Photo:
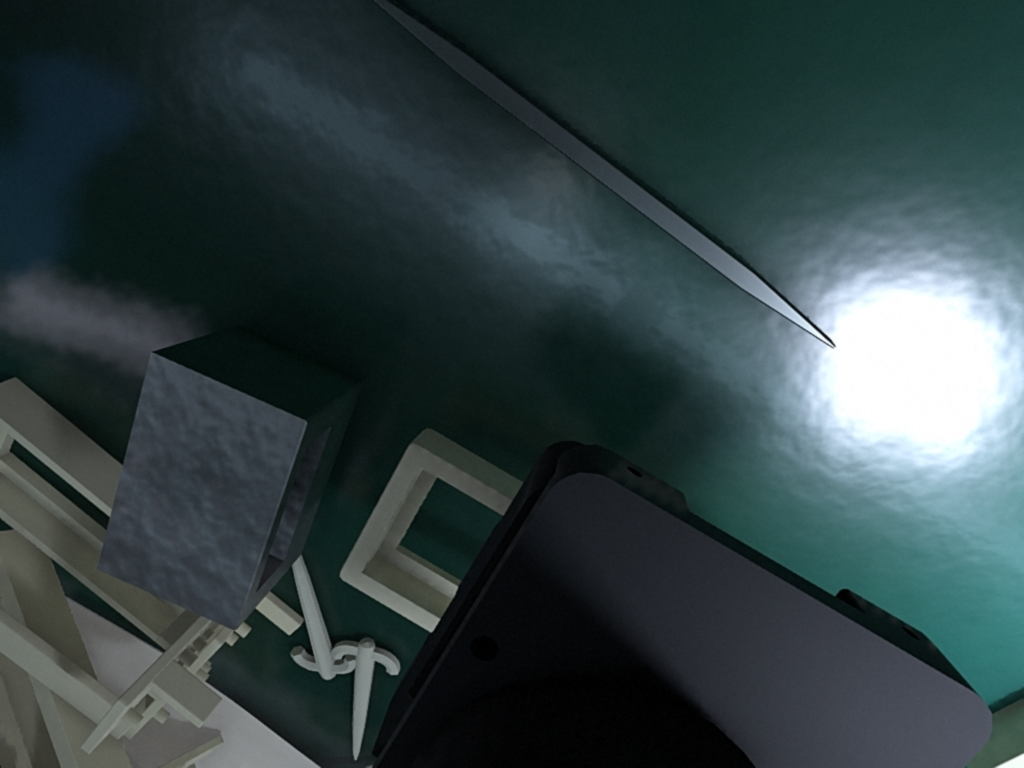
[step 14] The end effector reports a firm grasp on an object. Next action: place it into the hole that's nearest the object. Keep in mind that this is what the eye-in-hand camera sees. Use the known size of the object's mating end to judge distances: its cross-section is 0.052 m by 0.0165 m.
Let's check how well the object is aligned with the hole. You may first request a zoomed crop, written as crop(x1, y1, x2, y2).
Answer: crop(170, 220, 570, 620)
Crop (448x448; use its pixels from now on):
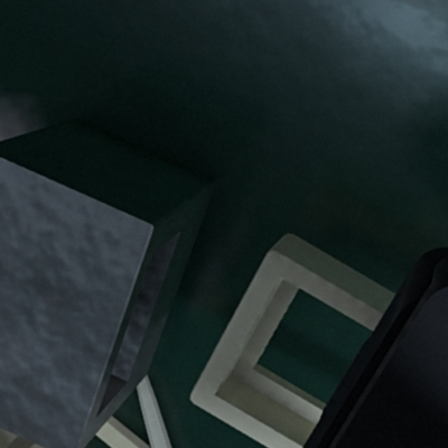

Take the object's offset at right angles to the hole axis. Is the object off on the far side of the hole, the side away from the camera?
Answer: No

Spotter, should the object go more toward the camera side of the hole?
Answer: No

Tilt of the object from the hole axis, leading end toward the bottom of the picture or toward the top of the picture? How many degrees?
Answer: 6° up

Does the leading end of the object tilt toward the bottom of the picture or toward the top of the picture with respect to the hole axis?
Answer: Up

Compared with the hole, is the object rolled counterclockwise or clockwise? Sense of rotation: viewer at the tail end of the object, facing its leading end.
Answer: Clockwise

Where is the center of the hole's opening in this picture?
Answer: (138, 323)

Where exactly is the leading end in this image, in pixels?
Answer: (237, 314)

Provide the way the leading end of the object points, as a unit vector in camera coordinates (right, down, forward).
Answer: [-0.86, -0.50, 0.02]

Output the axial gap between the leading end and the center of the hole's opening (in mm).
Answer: 24.5

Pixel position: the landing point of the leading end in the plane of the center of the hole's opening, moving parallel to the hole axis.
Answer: (157, 278)

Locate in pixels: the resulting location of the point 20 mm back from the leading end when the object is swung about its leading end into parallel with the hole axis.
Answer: (302, 343)
